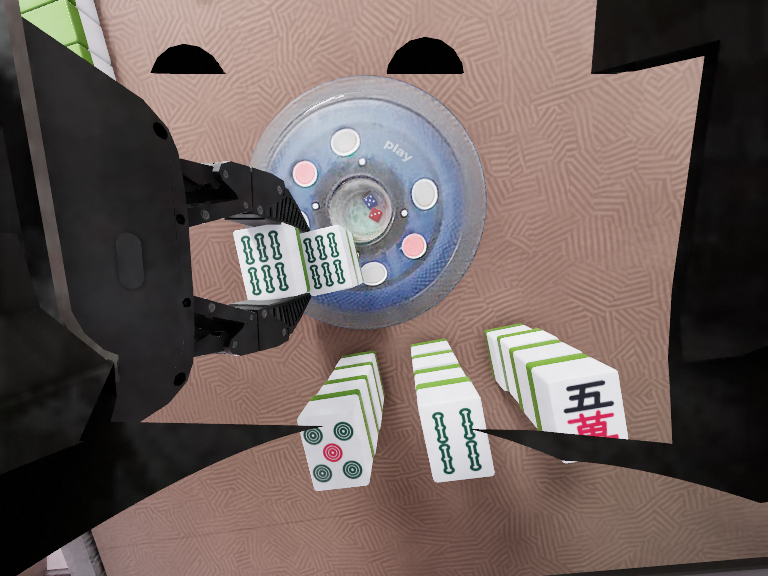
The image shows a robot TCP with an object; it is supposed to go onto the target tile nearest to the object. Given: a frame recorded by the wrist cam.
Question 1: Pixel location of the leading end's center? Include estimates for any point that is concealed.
(283, 263)

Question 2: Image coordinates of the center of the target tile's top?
(324, 261)

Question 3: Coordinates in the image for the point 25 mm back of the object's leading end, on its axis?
(264, 263)

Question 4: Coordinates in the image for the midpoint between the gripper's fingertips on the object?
(296, 263)

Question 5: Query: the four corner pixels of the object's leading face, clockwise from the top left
(254, 235), (299, 227), (311, 291), (268, 298)

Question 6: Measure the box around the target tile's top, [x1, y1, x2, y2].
[294, 223, 353, 296]

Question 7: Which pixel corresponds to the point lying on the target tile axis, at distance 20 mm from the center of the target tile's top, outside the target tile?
(314, 260)

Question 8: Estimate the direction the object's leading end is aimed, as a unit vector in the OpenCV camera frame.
[0.06, -0.10, 0.99]

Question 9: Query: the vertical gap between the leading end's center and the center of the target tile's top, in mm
3 mm

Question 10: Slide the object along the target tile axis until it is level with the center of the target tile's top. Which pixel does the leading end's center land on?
(285, 263)

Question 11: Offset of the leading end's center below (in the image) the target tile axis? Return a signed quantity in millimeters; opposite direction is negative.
3

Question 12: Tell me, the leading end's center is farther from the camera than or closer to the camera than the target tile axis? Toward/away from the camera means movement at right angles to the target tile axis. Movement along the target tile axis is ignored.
farther

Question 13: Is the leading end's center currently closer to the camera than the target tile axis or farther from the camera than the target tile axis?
farther

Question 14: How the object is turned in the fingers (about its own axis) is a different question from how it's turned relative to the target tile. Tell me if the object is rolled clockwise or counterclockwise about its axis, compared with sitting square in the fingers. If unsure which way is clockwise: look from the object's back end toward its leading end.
counterclockwise

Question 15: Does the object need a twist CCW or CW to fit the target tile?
It needs a 2.7° twist CCW.

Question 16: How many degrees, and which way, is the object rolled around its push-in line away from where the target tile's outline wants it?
2.7° clockwise.

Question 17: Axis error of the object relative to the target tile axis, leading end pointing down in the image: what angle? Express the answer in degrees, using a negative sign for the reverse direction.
0.1
